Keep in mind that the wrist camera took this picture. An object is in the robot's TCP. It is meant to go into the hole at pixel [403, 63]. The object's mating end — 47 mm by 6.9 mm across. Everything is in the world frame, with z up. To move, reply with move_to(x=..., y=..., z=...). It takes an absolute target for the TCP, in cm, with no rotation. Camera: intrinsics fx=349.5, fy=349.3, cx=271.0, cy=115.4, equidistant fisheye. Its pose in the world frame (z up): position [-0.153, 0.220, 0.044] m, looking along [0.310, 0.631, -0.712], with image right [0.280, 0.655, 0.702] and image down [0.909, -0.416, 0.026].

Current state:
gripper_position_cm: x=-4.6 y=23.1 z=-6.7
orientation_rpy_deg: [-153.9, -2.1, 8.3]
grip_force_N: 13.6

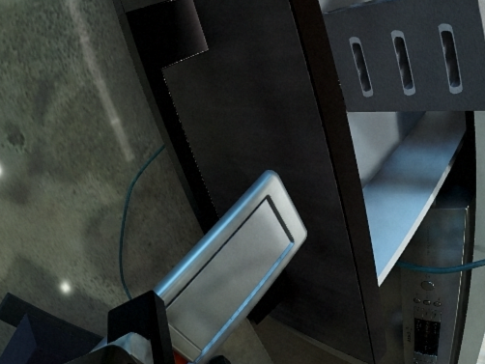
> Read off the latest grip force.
13.6 N
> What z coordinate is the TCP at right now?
-6.7 cm
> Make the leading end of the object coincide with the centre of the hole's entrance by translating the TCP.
move_to(x=-5.8, y=41.9, z=-8.3)
